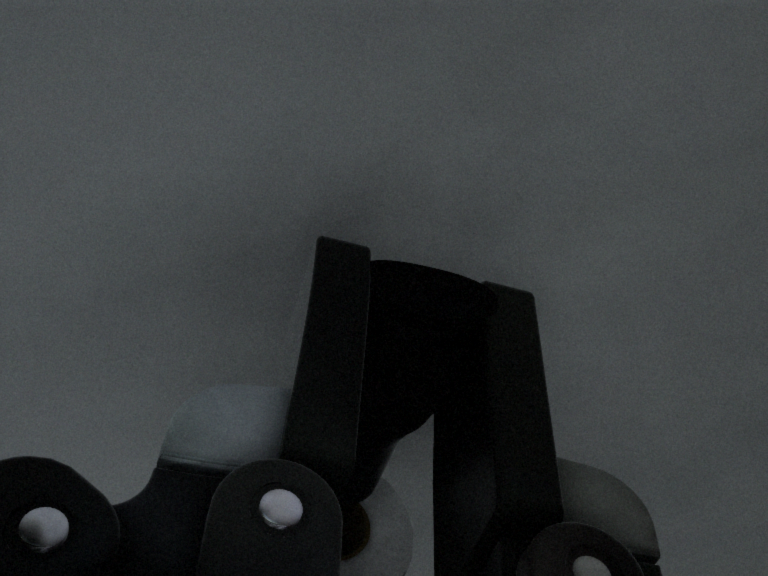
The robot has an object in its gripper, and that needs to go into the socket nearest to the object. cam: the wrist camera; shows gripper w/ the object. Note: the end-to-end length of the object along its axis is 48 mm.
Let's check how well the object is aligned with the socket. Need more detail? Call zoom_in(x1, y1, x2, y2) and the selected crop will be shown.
zoom_in(240, 206, 610, 576)
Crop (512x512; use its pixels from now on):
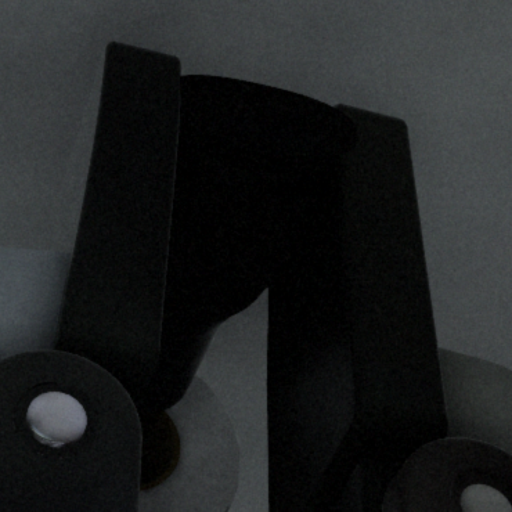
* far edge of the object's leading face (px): x=160, y=337
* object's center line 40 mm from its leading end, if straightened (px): x=253, y=134
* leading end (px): x=144, y=372
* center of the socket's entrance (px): x=123, y=439
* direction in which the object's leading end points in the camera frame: [-0.26, 0.65, 0.72]
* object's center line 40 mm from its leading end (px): x=239, y=164
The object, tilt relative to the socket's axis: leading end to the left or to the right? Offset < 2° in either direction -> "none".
none
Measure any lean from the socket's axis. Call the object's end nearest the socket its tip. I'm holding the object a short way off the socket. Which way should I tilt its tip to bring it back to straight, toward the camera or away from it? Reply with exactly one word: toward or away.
toward
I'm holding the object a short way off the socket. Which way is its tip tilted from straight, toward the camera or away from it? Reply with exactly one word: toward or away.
away
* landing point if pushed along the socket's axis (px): x=122, y=420
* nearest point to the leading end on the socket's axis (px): x=146, y=391
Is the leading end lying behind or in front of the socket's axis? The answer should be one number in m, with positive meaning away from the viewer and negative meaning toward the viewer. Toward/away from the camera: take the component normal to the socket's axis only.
0.002
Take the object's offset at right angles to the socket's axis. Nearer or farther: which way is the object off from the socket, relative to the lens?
Farther
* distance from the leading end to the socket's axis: 0.003 m
